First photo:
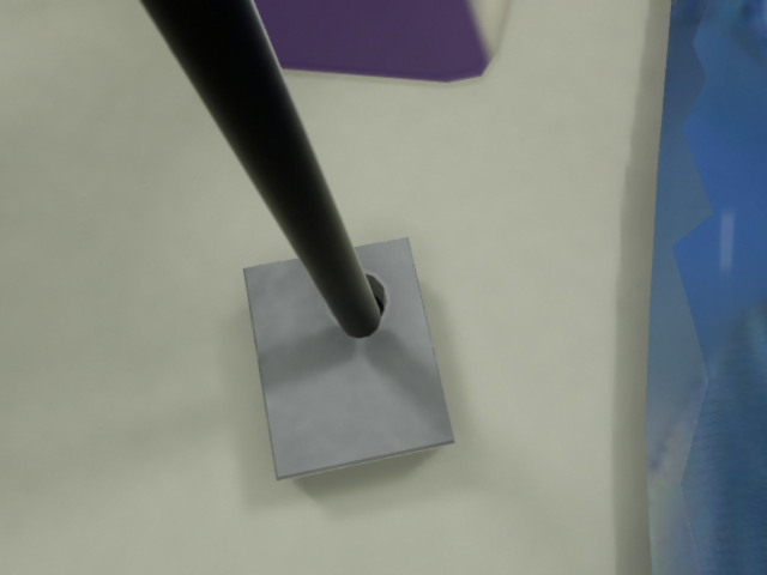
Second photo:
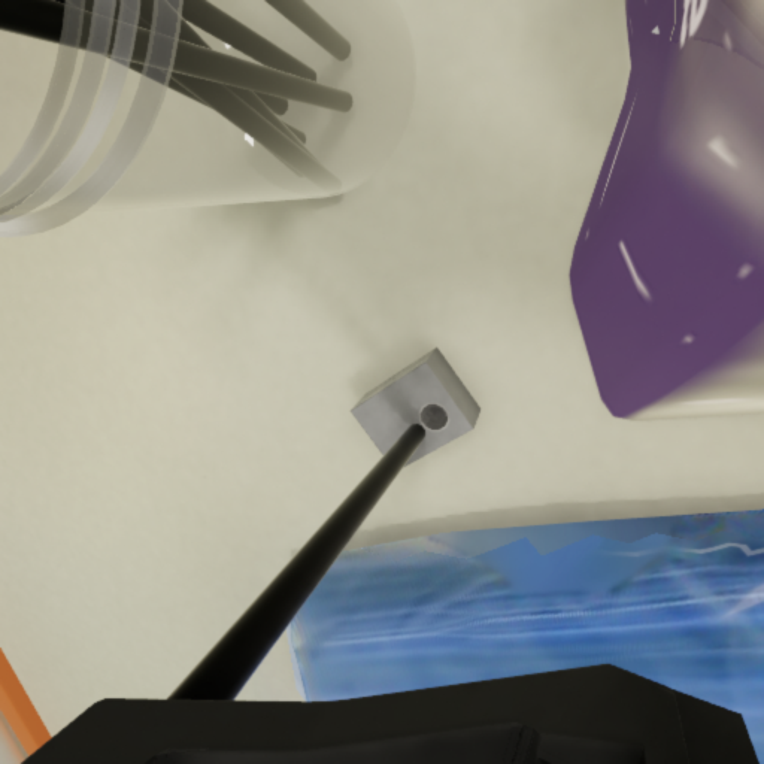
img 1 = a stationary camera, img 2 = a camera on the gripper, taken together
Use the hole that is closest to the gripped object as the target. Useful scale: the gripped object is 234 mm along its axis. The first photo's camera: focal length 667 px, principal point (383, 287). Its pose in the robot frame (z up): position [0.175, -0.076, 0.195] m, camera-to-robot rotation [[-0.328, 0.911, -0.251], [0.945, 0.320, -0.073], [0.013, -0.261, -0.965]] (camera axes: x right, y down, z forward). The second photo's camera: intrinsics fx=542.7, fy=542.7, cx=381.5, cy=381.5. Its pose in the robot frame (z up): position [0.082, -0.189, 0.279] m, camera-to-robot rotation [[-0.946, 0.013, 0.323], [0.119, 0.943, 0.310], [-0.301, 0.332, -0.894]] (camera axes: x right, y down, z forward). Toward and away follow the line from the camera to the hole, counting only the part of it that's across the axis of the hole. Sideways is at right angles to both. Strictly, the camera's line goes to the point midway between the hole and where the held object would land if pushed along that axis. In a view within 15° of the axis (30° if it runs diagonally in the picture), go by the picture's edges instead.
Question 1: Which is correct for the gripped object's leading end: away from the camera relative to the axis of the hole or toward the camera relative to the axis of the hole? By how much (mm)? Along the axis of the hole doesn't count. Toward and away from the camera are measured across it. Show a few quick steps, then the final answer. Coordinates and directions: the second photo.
The second photo: leading end at (416, 433), hole at (434, 417)
The first photo: leading end at (360, 318), hole at (357, 299)
Let g be the gap along the axis, d the offset away from the second photo's camera, and s the offset to the right in the second photo
s ≈ -3.5 mm
In the second photo it looks 10.2 mm out along the axis: 0.45 g + 0.9 d + 0.01 s = 10.2
In the first photo it looks -3.8 mm out along the axis: 0.24 g - 0.82 d + 0.52 s = -3.8
Solving: g = 11.3 mm, d = 5.7 mm
Answer: away, 5.7 mm

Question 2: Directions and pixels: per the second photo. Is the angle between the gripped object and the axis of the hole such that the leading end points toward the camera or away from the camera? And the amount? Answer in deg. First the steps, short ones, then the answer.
Leading end at (416, 433)
50 mm back along its center line: (388, 468)
If it were straight, that would be at (383, 488)
The difference has a component of 18.4 px toward the camera
At about 2.24 px/mm, that's 18.4 / 2.24 = 8.2 mm
Its tail end leans asin(8.2 / 50) = 9° that way, so its leading end points away from the camera
Answer: away, 9 degrees
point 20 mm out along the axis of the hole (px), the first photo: (354, 275)
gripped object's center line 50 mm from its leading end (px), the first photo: (302, 204)
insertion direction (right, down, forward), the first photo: [-0.01, 0.26, 0.97]
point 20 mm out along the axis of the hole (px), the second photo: (424, 435)
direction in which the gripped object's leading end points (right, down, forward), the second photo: [0.27, -0.17, 0.95]
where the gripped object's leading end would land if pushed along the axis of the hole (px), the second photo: (422, 423)
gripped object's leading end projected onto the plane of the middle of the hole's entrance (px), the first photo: (361, 329)

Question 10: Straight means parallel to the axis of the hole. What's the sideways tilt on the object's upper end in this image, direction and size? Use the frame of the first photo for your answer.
Left, 8°
